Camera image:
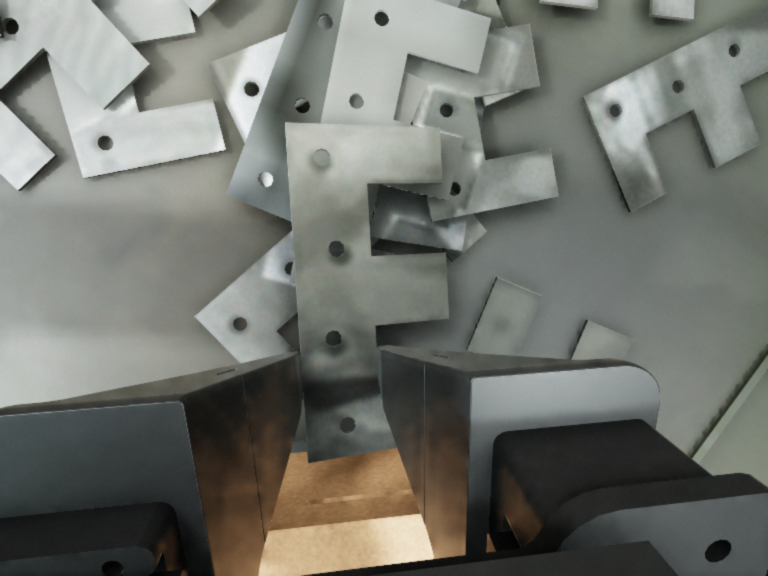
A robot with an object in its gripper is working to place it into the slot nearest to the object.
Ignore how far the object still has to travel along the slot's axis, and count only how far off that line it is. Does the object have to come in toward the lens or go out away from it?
in

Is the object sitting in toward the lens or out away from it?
out

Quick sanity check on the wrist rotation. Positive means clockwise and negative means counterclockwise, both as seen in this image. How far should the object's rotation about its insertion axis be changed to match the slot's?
9°

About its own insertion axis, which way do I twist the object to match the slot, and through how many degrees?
Clockwise, through 9 degrees.

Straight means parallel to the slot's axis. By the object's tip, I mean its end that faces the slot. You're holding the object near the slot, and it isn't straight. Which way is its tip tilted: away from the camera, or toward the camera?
toward

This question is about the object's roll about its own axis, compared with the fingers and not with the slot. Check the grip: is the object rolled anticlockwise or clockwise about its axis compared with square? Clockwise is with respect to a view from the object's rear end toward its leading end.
Anticlockwise

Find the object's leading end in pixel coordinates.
[384, 448]

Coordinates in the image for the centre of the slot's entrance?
[386, 493]

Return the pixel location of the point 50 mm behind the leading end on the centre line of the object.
[375, 293]

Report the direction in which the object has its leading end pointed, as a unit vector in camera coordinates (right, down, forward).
[0.06, 1.00, 0.05]

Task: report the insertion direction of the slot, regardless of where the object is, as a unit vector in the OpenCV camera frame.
[0.05, 0.99, 0.09]

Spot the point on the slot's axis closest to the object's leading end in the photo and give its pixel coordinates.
[385, 458]

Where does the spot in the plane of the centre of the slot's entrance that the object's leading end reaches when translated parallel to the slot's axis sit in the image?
[386, 483]

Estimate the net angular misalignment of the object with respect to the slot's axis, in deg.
2 deg
